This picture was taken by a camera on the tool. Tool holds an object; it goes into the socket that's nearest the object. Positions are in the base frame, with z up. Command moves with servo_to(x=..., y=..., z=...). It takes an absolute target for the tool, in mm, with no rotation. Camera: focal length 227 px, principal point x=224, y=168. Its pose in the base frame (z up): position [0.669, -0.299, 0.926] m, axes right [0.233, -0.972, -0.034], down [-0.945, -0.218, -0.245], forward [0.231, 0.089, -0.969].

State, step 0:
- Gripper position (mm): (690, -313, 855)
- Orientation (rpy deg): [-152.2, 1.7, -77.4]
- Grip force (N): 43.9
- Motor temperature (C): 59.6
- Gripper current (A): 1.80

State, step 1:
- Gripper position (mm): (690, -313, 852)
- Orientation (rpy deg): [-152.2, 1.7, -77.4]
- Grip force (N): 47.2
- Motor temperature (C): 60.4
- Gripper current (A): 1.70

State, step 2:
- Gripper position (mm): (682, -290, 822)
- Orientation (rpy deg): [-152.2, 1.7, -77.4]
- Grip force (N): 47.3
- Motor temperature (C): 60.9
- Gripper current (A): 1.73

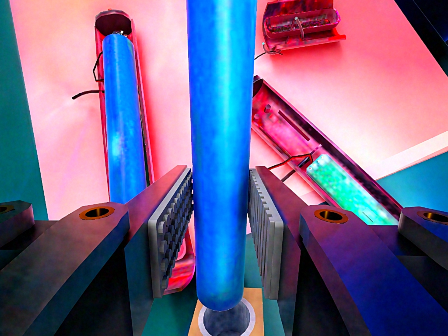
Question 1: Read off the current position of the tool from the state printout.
(682, -290, 822)
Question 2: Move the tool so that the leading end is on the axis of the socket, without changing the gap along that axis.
servo_to(x=682, y=-292, z=823)
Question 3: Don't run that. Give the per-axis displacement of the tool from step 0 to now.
(-8, 23, -33)
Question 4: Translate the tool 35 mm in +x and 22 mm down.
servo_to(x=717, y=-290, z=800)
